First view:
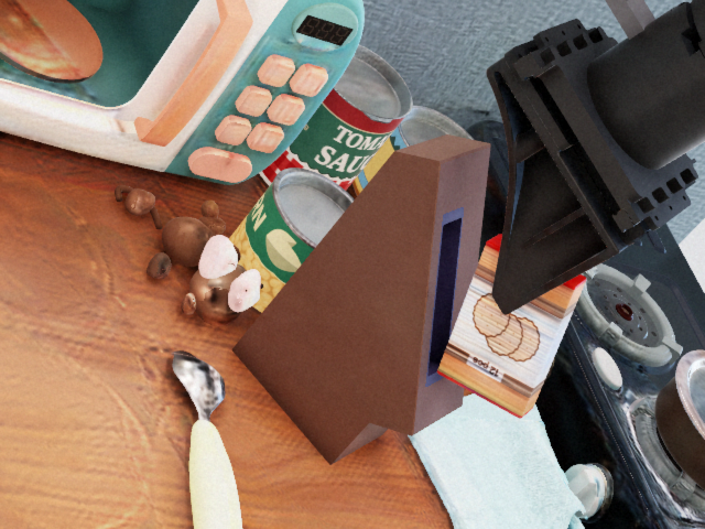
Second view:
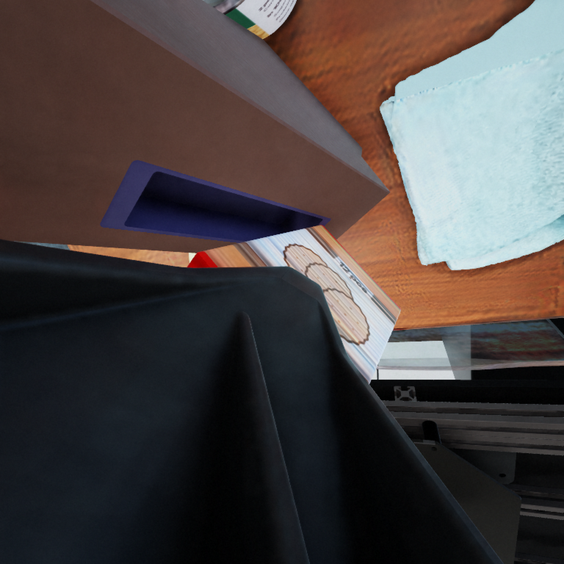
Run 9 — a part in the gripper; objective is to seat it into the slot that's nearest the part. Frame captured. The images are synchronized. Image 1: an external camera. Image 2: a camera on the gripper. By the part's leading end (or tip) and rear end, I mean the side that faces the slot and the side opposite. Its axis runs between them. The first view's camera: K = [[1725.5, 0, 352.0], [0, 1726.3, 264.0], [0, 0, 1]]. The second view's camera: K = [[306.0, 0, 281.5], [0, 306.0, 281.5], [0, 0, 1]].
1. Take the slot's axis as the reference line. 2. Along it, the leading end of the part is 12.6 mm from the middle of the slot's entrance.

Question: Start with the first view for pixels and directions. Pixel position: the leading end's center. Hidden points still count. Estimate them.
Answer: [467, 303]
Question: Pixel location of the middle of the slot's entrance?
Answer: [444, 297]
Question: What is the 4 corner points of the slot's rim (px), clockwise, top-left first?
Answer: [443, 225], [461, 217], [446, 366], [427, 376]
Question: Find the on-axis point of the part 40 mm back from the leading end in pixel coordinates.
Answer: [539, 341]
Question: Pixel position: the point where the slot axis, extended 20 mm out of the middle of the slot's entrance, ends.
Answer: [480, 307]
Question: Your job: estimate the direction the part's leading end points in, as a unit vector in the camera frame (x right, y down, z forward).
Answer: [-0.83, -0.45, 0.33]
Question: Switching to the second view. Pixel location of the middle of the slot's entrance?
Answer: [248, 221]
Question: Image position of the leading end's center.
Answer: [264, 250]
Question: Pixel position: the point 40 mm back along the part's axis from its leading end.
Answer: [347, 343]
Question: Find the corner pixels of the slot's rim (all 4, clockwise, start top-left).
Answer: [154, 170], [323, 219], [294, 247], [122, 226]
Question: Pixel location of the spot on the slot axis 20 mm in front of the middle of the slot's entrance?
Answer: [274, 268]
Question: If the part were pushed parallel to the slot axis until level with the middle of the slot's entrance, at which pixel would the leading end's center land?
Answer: [248, 221]
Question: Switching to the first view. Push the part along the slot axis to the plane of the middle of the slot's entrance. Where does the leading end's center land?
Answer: [444, 297]
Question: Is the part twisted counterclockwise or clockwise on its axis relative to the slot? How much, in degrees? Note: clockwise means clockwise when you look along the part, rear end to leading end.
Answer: counterclockwise, 1.1 deg
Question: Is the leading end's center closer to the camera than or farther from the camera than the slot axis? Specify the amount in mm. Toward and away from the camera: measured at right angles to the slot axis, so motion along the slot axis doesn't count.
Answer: farther, 0.2 mm
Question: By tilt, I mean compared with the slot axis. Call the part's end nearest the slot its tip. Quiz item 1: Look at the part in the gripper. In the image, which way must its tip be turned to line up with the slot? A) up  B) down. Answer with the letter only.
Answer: B
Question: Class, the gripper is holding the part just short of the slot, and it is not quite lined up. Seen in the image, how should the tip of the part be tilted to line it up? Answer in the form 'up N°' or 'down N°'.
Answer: down 12.8°
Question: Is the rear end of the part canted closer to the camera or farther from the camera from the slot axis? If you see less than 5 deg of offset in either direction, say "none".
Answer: farther
